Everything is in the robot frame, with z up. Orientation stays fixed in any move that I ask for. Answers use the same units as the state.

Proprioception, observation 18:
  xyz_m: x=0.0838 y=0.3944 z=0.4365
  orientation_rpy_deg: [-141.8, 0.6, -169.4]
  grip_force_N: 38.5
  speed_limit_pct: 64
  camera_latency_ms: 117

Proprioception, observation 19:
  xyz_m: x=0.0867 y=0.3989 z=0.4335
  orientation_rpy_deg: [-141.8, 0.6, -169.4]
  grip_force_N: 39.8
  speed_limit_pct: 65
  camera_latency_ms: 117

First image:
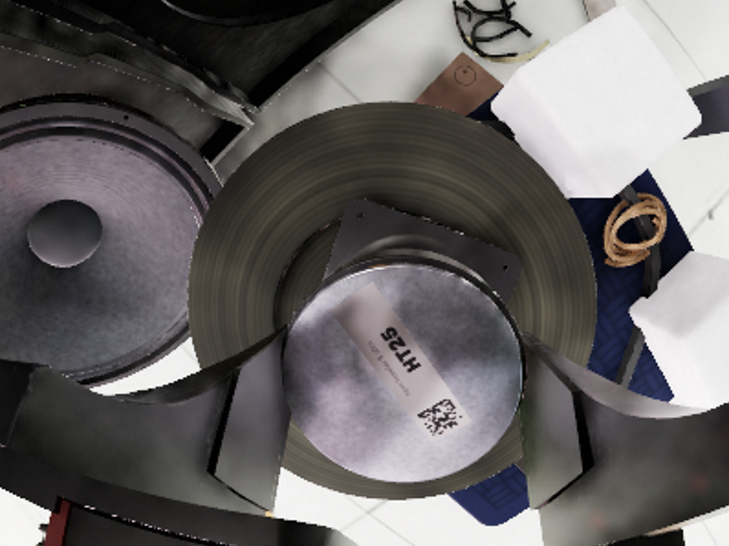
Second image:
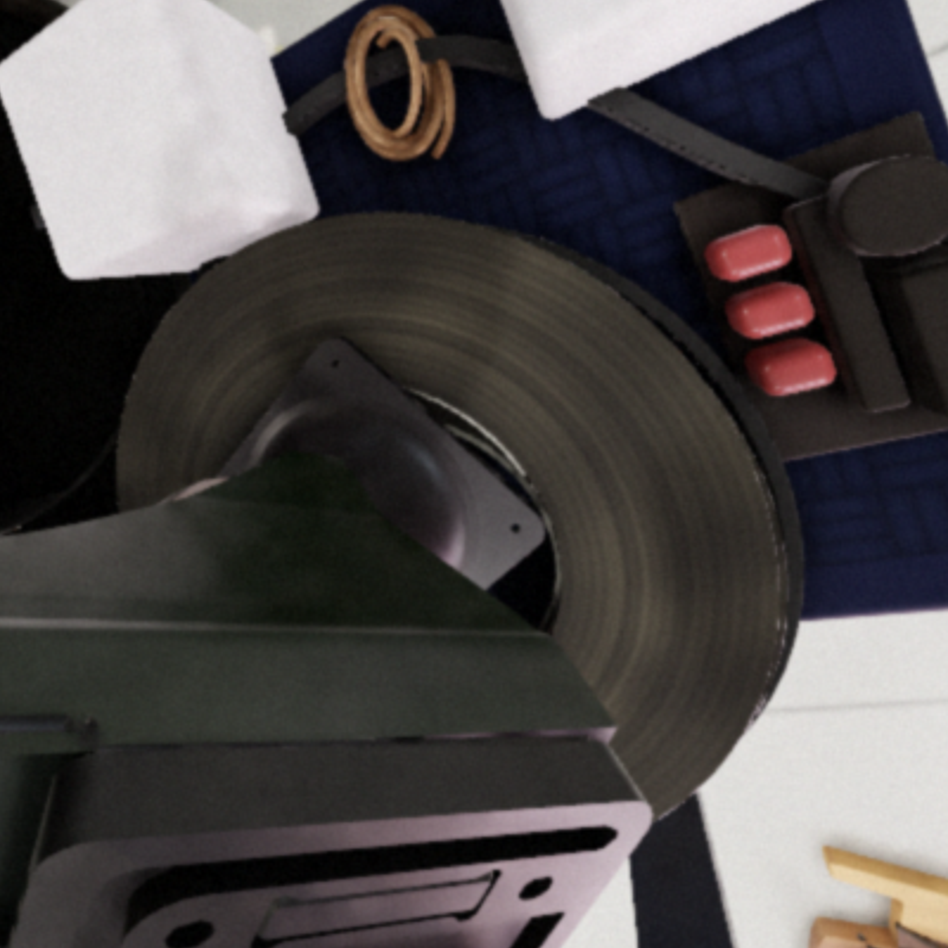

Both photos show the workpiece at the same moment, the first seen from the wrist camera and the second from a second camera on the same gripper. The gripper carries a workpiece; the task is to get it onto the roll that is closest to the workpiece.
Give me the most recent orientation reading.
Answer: [-141.8, 0.6, -169.4]

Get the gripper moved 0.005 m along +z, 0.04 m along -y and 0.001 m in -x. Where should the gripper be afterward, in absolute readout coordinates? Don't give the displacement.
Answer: x=0.0857 y=0.3589 z=0.4385
